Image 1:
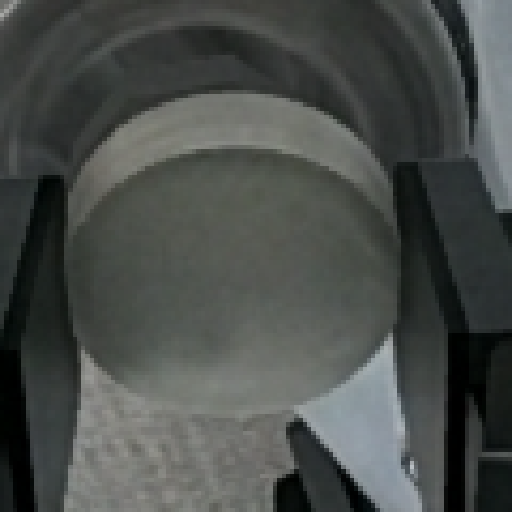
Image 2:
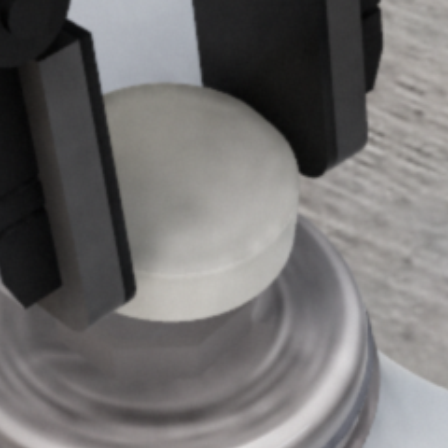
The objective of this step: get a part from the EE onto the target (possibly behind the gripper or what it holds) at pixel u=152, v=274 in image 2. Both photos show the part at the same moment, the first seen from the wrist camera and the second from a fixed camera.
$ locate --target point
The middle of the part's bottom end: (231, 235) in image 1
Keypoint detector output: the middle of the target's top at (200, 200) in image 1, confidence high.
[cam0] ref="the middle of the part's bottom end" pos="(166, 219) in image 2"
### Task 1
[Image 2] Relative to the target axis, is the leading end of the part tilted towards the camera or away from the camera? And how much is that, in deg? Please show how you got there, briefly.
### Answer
Leading end at (166, 219)
10 mm back along its center line: (170, 162)
If it were straight, that would be at (166, 158)
The difference has a component of 3.8 px towards the camera
At about 6.05 px/mm, that's 3.8 / 6.05 = 0.6 mm
Its tail end leans asin(0.6 / 10) = 3° that way, so its leading end points away from the camera
=> Away, 3°
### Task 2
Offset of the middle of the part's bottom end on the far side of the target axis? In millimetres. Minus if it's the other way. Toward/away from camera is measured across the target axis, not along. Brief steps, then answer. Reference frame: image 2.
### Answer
Image 2: leading end at (166, 219), target at (152, 274)
Image 1: leading end at (231, 235), target at (200, 200)
Let g be the gap along the axis, d the offset away from image 2's camera, and s the offset to the right in image 2
s ≈ 1.8 mm
In image 2 it looks 6.4 mm out along the axis: 0.68 g + 0.73 d = 6.4
In image 1 it looks 3.3 mm out along the axis: 0.51 g - 0.67 d + 0.54 s = 3.3
Solving: g = 7.2 mm, d = 2.0 mm
=> 2.0
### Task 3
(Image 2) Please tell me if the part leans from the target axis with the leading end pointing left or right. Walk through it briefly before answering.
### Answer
Leading end at (166, 219)
10 mm back along its center line: (170, 162)
If it were straight, that would be at (166, 158)
The difference has a component of 4.1 px right
At about 8.75 px/mm, that's 4.1 / 8.75 = 0.5 mm
Its tail end leans asin(0.5 / 10) = 3° that way, so its leading end points left
=> Left
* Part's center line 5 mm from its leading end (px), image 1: (232, 269)
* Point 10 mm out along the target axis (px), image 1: (202, 257)
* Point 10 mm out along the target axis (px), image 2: (151, 215)
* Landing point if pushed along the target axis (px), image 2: (167, 261)
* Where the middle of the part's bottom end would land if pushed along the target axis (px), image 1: (229, 195)
